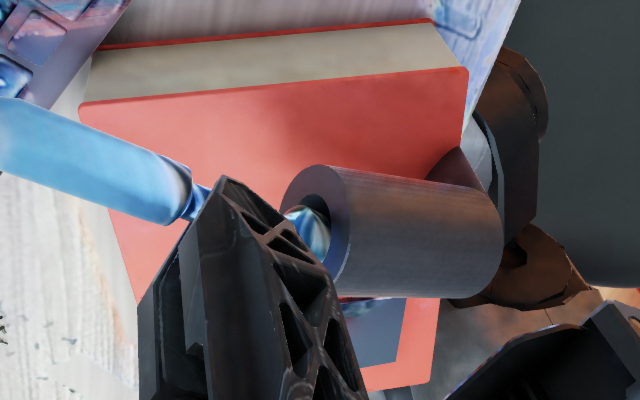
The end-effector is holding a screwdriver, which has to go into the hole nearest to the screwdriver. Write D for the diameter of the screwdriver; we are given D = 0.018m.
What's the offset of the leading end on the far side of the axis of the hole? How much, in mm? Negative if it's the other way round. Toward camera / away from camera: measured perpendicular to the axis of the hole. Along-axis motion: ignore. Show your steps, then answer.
Leading end at [307, 245], hole at [310, 229]
Gap along the axis ≈ 2.5 mm
Pushed straight in, it lands at [316, 245]
Its miss has a component of 7.4 px towards the camera
Scale that way ≈ 2.19 px/mm
Offset = 7.4 / 2.19 = 3.4 mm
So: -3.4
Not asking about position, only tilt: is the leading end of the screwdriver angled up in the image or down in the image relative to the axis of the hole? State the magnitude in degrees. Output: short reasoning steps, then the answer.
Leading end at [307, 245]
50 mm back along its center line: [127, 175]
If it were straight, that would be at [111, 232]
The difference has a component of 57.9 px up in the image
At about 4.77 px/mm, that's 57.9 / 4.77 = 12.1 mm
Its tail end leans asin(12.1 / 50) = 14° that way, so its leading end points down in the image
So: down, 14°
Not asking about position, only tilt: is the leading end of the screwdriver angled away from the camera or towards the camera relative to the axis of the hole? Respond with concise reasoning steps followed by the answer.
If it were straight, the screwdriver would be seen about 56° from end-on
It's seen about 54° from end-on
Its tail end leans 56 - 54 = 2° towards the camera, so its leading end points away from the camera
So: away
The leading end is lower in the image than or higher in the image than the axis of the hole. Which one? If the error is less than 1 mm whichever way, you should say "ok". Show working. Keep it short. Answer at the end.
Leading end at [307, 245], hole at [310, 229]
Gap along the axis ≈ 2.5 mm
Pushed straight in, it lands at [316, 245]
Its miss has a component of 15.8 px down in the image
Scale that way ≈ 3.88 px/mm
Offset = 15.8 / 3.88 = 4.1 mm
So: lower
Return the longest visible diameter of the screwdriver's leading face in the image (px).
69 px
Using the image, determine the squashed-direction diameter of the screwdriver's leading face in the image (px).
40 px
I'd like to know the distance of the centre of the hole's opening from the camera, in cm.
17.0 cm
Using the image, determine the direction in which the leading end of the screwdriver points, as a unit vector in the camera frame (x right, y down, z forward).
[0.74, 0.33, 0.58]
